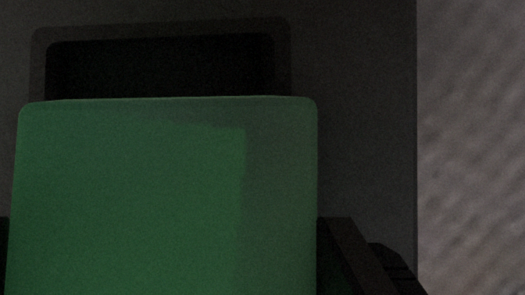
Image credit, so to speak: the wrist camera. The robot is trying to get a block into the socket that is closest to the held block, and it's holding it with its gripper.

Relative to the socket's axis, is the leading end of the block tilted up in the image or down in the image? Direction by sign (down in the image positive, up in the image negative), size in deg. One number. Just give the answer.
5
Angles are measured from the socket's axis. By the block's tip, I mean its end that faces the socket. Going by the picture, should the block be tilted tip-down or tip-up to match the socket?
tip-up
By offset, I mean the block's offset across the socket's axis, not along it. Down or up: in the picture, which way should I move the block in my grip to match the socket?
up
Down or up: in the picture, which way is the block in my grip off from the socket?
down
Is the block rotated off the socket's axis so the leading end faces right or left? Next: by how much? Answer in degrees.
0 deg
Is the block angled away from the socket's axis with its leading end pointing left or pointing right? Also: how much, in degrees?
0 deg
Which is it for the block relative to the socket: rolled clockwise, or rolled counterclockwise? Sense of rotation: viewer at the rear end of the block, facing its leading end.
clockwise
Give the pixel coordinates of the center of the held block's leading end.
(158, 206)
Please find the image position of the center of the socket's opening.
(155, 146)
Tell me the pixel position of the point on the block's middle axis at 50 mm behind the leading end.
(160, 248)
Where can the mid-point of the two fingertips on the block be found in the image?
(159, 272)
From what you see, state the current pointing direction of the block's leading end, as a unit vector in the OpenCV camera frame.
[-0.02, 0.02, 1.00]
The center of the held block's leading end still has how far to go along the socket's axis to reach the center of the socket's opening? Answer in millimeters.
Unclear when looking along the axis: roughly 0 to 20 mm. A side view would settle it.
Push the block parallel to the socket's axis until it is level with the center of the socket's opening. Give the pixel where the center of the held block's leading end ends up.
(158, 203)
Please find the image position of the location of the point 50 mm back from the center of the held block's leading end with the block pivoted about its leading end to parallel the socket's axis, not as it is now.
(162, 274)
